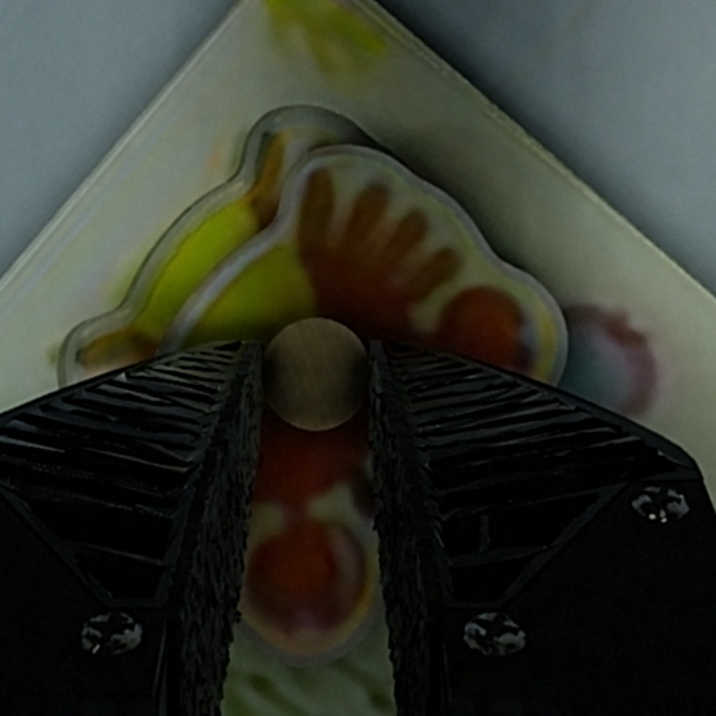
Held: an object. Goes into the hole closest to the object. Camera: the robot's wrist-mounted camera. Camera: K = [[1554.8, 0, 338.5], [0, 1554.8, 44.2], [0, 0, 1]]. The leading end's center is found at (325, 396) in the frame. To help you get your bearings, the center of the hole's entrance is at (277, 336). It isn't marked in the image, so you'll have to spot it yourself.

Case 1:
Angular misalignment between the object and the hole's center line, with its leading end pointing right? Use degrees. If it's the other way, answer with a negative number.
-9.6

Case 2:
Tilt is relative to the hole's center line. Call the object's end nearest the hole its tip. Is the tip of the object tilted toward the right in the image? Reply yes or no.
no
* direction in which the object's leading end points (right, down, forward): [-0.01, 0.26, 0.96]

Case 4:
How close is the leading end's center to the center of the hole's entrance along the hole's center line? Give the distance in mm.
Unclear from nearly end-on: roughly 10 to 33 mm. A side view would help.

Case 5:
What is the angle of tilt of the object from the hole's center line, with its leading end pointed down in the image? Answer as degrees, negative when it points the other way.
12.9
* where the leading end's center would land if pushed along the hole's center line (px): (347, 372)
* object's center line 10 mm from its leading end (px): (325, 393)

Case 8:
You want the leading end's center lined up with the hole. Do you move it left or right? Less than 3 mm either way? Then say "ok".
left

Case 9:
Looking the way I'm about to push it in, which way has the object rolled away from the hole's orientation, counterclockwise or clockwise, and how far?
Counterclockwise, 4.2°.

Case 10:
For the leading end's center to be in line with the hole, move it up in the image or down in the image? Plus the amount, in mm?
up, 4.7 mm

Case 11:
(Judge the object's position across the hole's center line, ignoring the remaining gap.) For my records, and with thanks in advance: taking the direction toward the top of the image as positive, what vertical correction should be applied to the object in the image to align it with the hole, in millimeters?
+4.7 mm
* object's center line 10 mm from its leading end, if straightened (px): (311, 411)
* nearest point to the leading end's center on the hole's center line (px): (248, 357)
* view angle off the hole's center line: 13.9°

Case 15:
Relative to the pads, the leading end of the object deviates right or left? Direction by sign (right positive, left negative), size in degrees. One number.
-0.5
